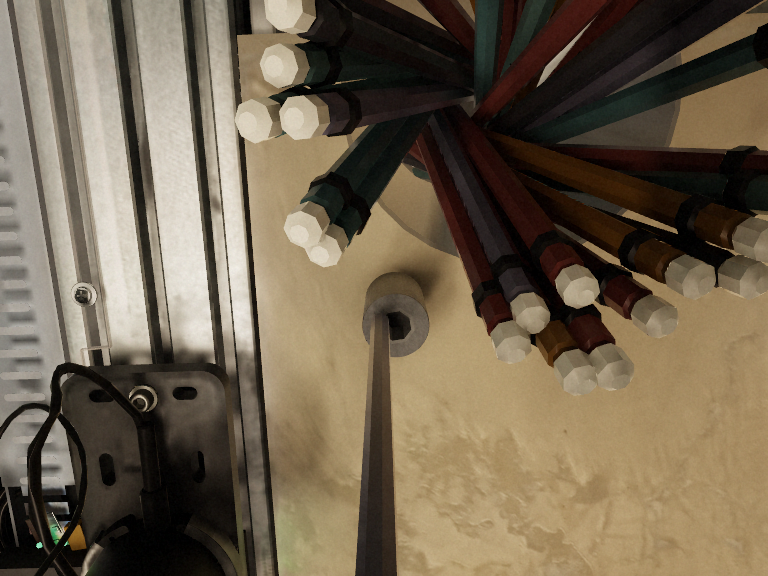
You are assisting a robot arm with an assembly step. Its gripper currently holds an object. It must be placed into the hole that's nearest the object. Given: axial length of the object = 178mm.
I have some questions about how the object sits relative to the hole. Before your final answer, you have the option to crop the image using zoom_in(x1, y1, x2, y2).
zoom_in(340, 270, 440, 370)
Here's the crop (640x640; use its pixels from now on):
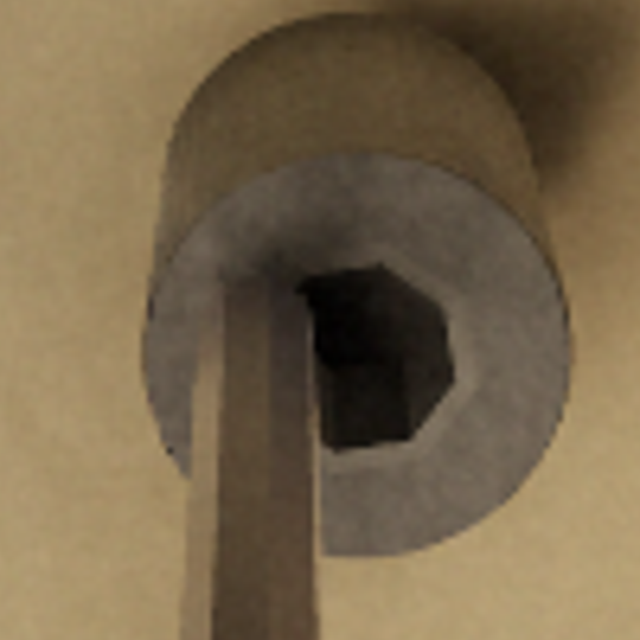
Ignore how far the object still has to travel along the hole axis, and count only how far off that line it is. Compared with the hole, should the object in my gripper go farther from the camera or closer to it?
It should go farther from the camera.
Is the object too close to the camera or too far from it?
Too close
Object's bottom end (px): (256, 325)
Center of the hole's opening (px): (357, 359)
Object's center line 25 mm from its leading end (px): (255, 450)
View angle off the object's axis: 16°
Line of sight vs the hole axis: 17°
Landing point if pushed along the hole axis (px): (257, 314)
